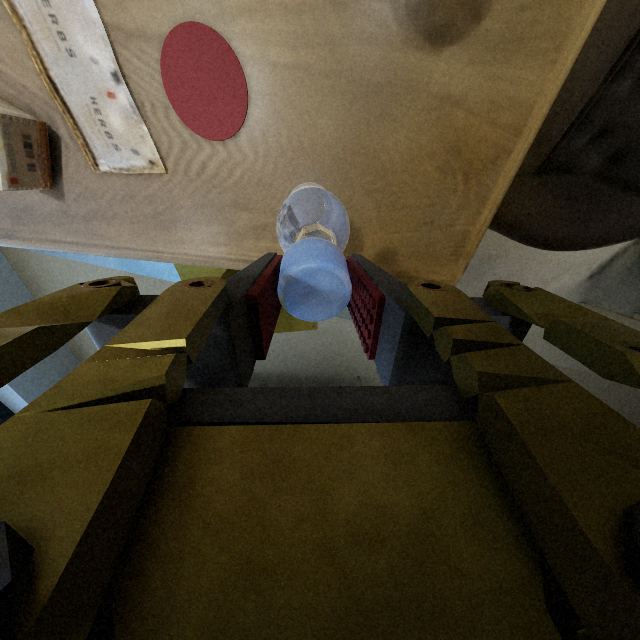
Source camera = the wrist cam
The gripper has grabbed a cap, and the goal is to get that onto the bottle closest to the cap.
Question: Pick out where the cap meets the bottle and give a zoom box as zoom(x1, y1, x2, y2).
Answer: zoom(250, 210, 360, 320)
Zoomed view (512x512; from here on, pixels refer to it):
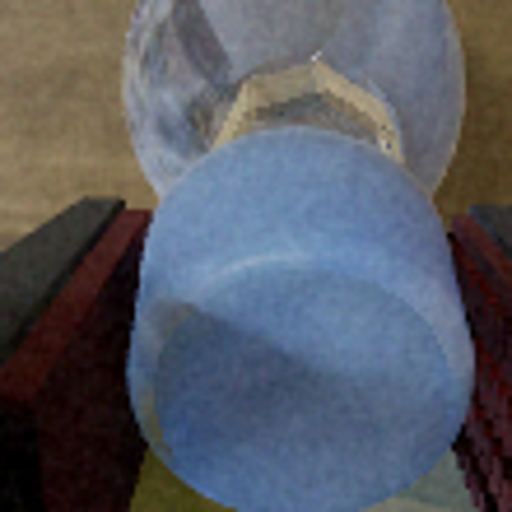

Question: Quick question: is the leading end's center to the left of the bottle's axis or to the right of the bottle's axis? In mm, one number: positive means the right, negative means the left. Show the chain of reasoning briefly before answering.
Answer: Leading end at (297, 274), bottle at (311, 200)
Gap along the axis ≈ 26.7 mm
Pushed straight on, it lands at (291, 199)
Its miss has a component of 19.7 px to the left
Scale that way ≈ 7.82 px/mm
Offset = 19.7 / 7.82 = 2.5 mm
Final answer: -2.5

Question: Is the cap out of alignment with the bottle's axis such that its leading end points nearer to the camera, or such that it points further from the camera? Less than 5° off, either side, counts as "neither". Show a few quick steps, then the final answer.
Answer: If it were straight, the cap would be seen about 21° from end-on
It's seen about 29° from end-on
Its rear end leans 29 - 21 = 8° further from the camera, so its leading end points nearer to the camera
Final answer: Nearer
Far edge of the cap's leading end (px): (311, 396)
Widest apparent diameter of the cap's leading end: 304 px
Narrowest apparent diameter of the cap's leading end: 273 px
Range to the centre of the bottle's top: 13.1 cm
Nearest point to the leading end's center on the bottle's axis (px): (321, 275)
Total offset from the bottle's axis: 2.5 mm
